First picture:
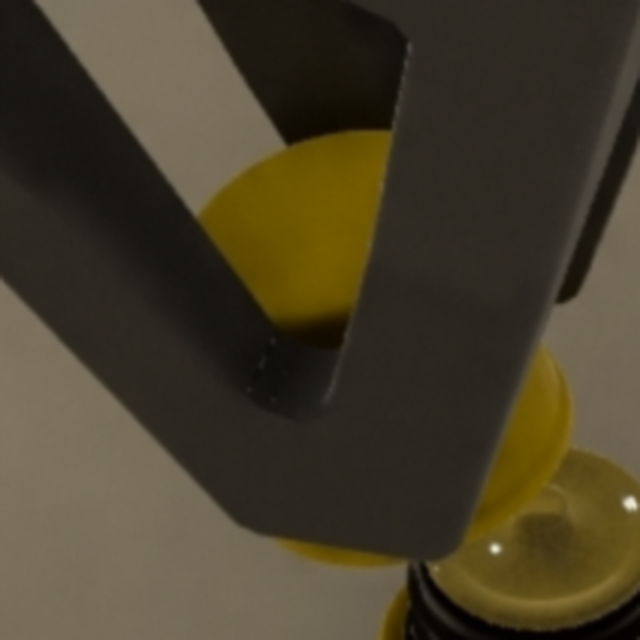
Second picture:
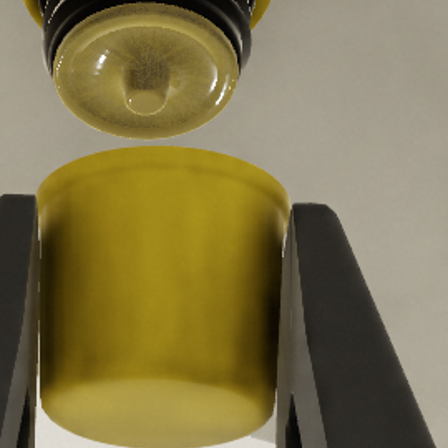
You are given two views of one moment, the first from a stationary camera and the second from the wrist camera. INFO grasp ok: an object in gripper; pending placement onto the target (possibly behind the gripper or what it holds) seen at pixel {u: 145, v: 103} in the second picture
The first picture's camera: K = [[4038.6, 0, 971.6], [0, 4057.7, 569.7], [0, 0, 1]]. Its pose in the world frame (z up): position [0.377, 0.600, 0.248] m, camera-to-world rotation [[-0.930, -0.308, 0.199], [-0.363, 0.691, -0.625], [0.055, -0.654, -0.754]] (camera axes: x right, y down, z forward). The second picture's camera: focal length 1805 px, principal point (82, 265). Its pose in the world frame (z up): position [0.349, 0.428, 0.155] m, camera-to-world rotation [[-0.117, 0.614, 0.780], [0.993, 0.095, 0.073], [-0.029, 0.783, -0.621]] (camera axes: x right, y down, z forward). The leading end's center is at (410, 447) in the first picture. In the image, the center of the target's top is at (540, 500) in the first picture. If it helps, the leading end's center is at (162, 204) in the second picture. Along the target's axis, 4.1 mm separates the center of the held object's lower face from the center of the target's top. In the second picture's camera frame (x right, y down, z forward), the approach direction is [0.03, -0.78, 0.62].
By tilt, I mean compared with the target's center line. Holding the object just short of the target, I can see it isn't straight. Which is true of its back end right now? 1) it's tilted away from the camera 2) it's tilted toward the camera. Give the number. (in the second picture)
1
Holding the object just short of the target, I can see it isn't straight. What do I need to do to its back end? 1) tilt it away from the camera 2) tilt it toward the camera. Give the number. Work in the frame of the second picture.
2
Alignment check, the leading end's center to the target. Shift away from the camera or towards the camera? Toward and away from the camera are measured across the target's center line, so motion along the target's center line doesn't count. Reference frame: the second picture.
Towards
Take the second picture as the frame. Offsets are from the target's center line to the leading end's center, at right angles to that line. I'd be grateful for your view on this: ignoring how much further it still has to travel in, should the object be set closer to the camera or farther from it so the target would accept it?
closer
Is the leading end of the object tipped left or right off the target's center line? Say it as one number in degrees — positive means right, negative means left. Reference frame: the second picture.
1
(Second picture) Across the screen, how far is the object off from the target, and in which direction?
1.5 mm to the right
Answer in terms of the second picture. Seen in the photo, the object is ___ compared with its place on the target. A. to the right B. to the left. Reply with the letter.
A
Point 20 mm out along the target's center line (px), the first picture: (531, 282)
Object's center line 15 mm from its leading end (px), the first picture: (343, 272)
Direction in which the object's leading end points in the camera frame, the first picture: [0.18, 0.70, 0.69]
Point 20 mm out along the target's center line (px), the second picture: (143, 294)
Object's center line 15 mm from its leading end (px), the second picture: (158, 369)
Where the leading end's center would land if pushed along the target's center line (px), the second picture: (162, 168)
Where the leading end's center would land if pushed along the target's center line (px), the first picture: (413, 490)
